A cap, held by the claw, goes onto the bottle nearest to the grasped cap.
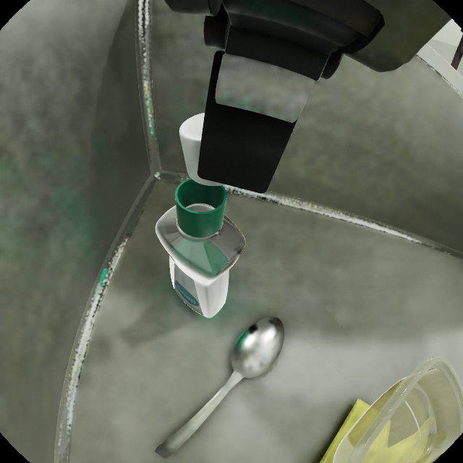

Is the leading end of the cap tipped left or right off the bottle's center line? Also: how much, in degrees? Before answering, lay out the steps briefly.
Leading end at (217, 165)
10 mm back along its center line: (215, 143)
If it were straight, that would be at (220, 143)
The difference has a component of 4.8 px left
At about 2.84 px/mm, that's 4.8 / 2.84 = 1.7 mm
Its top leans asin(1.7 / 10) = 10° that way, so its leading end points right
=> right, 10°

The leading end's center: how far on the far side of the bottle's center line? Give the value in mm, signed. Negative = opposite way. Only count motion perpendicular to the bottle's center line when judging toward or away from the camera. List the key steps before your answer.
Leading end at (217, 165), bottle at (201, 193)
Gap along the axis ≈ 8.4 mm
Pushed straight on, it lands at (215, 181)
Its miss has a component of 12.9 px to the far side
Scale that way ≈ 1.72 px/mm
Offset = 12.9 / 1.72 = 7.5 mm
=> 7.5

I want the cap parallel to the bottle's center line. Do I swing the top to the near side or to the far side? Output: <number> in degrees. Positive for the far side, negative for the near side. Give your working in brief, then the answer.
If it were straight, the cap would be seen about 53° from end-on
It's seen about 52° from end-on
Its top leans 53 - 52 = 1° to the near side, so its leading end points to the far side
=> 1

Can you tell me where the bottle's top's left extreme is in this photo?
(175, 192)

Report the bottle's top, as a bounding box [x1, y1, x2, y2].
[175, 176, 227, 213]

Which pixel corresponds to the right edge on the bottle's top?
(227, 195)

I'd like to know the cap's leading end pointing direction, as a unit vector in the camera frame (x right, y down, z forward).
[0.03, 0.56, 0.83]
